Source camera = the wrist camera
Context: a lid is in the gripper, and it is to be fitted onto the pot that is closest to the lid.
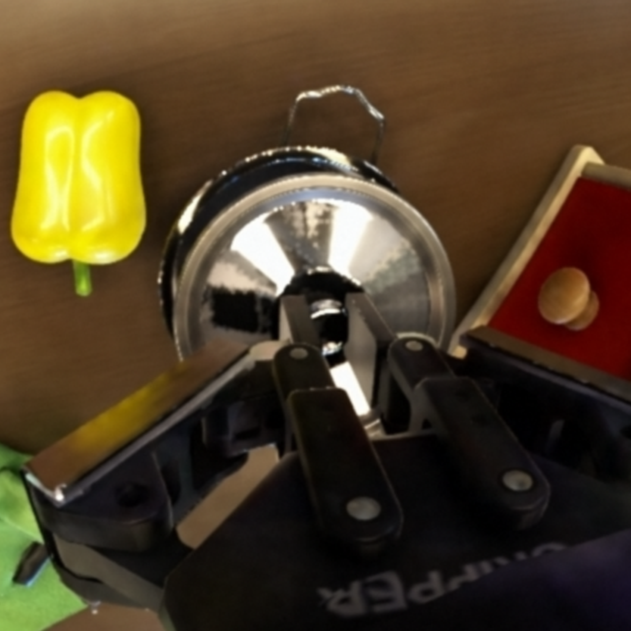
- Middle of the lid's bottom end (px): (319, 318)
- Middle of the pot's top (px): (299, 285)
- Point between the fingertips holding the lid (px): (323, 321)
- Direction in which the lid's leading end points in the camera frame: [-0.02, -0.07, 1.00]
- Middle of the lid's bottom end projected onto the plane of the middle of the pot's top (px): (307, 301)

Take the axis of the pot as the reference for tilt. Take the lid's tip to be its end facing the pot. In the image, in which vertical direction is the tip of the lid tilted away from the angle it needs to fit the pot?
Down

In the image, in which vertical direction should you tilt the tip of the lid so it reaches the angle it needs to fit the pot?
Up

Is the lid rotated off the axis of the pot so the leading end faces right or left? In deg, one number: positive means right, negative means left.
7.2

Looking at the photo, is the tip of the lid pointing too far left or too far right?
It's pointing too far right.

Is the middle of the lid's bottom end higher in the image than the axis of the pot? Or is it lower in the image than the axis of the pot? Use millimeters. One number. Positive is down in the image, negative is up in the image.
6.4

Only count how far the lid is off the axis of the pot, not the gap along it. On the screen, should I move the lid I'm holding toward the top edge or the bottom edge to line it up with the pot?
top
